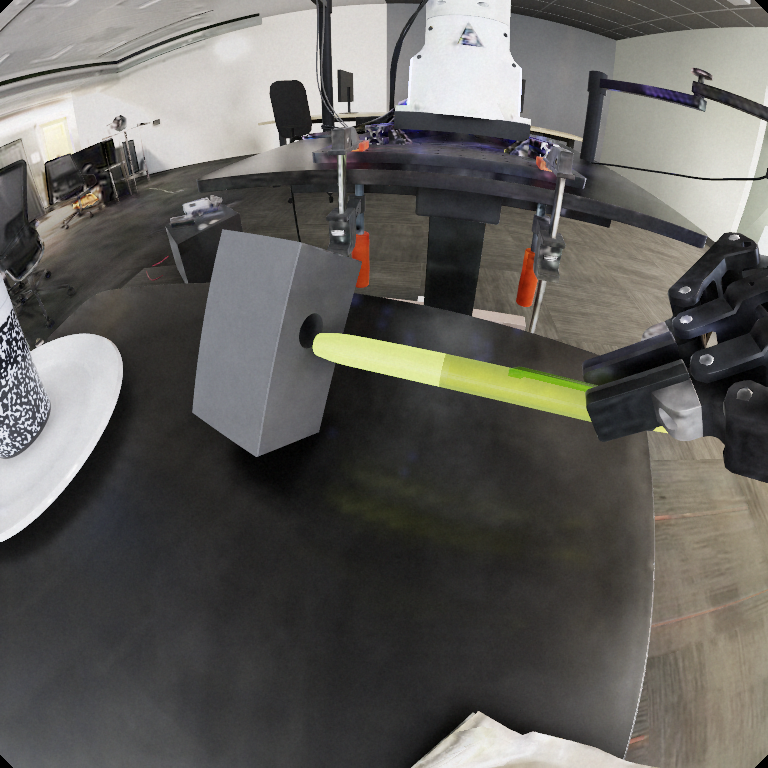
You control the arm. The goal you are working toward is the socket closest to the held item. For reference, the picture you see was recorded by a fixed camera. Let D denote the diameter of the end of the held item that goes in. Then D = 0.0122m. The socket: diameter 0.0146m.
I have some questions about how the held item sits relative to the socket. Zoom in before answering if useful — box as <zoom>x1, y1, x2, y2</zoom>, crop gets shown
<zoom>290, 280, 430, 420</zoom>
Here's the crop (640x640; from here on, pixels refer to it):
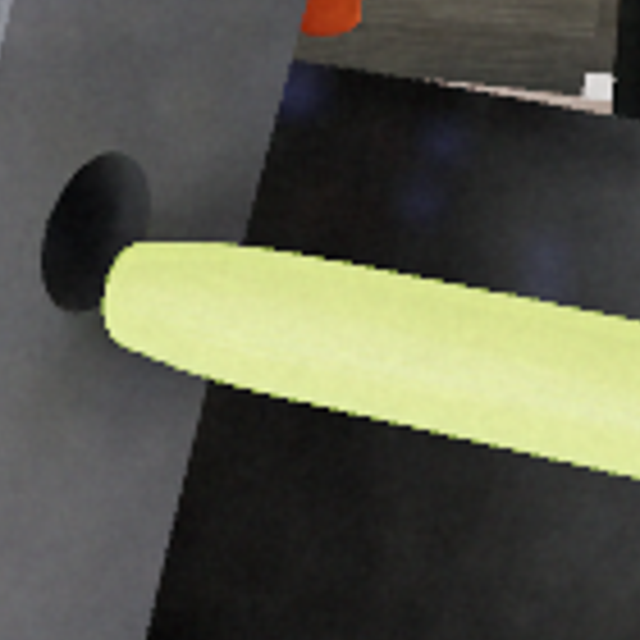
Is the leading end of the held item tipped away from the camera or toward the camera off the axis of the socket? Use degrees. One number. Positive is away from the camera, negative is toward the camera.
-9
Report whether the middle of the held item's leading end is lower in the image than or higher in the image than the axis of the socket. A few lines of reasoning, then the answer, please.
Leading end at (122,291), socket at (97,233)
Gap along the axis ≈ 2.1 mm
Pushed straight in, it lands at (104,283)
Its miss has a component of 45.0 px down in the image
Scale that way ≈ 11.43 px/mm
Offset = 45.0 / 11.43 = 3.9 mm
So: lower
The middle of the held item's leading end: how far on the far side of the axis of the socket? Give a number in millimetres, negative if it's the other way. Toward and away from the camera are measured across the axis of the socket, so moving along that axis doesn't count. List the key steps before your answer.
Leading end at (122,291), socket at (97,233)
Gap along the axis ≈ 2.1 mm
Pushed straight in, it lands at (104,283)
Its miss has a component of 24.9 px away from the camera
Scale that way ≈ 6.47 px/mm
Offset = 24.9 / 6.47 = 3.8 mm
So: 3.8
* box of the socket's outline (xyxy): [41, 151, 149, 313]
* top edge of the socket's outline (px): (128,154)
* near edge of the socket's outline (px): (50,214)
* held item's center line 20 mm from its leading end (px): (335,335)
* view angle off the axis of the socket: 55 degrees
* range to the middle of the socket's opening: 14.7 cm
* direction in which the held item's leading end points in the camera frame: [-0.95, -0.22, 0.22]
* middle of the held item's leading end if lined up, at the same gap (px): (116,240)
